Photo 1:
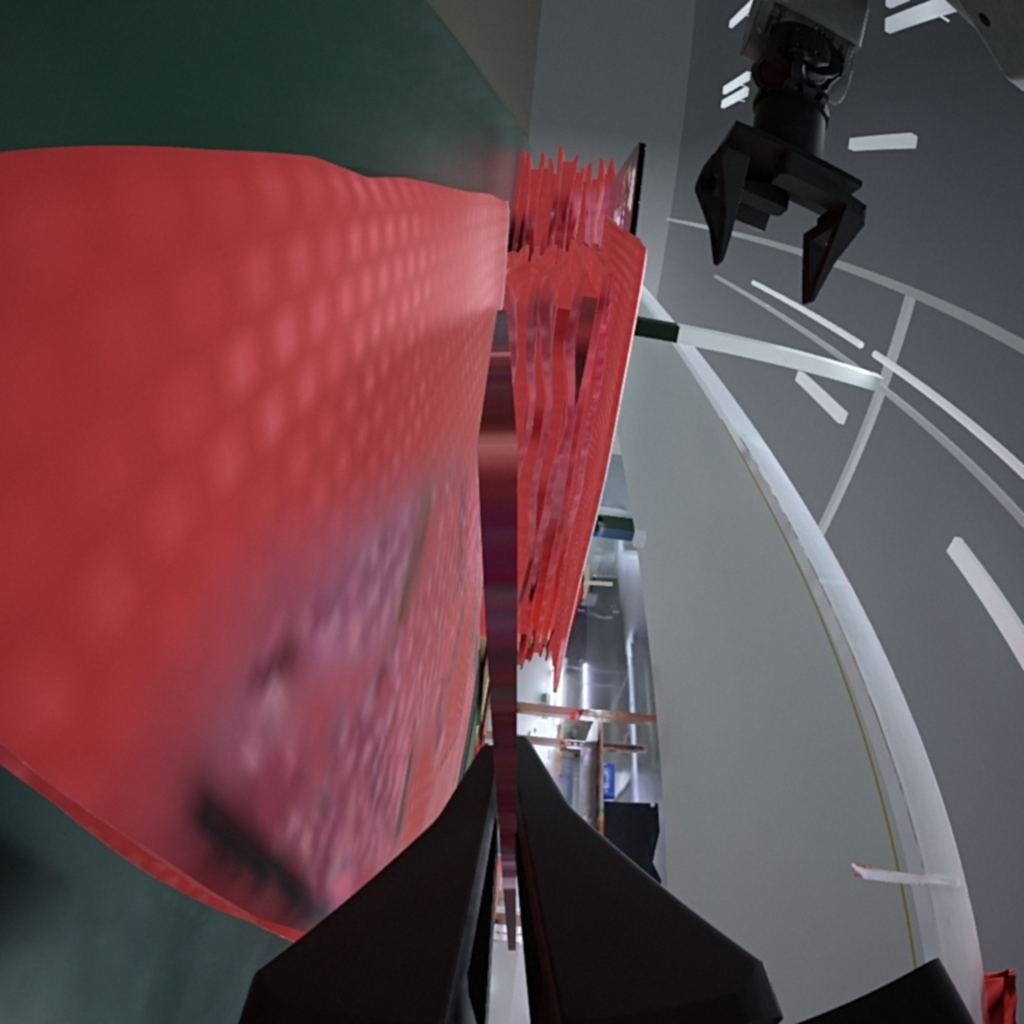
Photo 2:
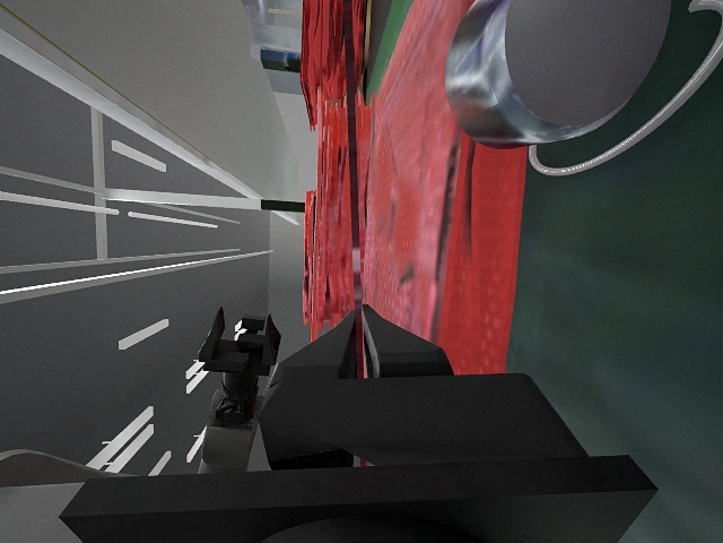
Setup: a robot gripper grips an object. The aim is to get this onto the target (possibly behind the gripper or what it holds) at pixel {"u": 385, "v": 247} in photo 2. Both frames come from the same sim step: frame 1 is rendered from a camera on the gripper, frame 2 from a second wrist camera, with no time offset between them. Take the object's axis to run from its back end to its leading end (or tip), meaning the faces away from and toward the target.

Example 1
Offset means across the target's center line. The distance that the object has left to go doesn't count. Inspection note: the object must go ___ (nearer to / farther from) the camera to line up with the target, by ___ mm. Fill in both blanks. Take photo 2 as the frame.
Nearer to, 2 mm
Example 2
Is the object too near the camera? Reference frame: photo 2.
No
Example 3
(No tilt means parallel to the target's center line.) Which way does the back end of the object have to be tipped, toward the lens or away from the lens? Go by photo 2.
Toward the lens
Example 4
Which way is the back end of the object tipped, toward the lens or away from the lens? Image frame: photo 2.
Away from the lens
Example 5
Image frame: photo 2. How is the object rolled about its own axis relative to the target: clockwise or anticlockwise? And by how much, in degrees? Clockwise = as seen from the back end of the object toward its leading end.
4.3° clockwise
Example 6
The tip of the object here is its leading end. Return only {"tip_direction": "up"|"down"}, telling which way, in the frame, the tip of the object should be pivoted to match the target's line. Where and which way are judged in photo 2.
{"tip_direction": "down"}
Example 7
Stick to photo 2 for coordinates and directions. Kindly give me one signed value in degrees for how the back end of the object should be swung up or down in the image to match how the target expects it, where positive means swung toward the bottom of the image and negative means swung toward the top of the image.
-4.9°
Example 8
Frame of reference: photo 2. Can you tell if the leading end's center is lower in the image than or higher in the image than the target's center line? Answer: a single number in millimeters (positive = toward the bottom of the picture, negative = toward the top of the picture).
-9
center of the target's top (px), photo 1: (445,661)
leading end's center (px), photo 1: (501,679)
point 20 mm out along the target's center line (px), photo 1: (502,670)
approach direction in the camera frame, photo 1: [-0.99, -0.13, 0.04]
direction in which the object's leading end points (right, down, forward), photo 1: [-1.00, 0.01, -0.01]
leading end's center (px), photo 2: (359,233)
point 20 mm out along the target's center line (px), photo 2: (358,245)
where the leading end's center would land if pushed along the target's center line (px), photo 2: (385,235)
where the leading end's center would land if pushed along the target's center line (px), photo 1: (447,671)
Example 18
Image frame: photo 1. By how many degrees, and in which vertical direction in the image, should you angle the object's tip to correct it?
8.4° up
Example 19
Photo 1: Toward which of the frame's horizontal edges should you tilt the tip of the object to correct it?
Toward the top edge
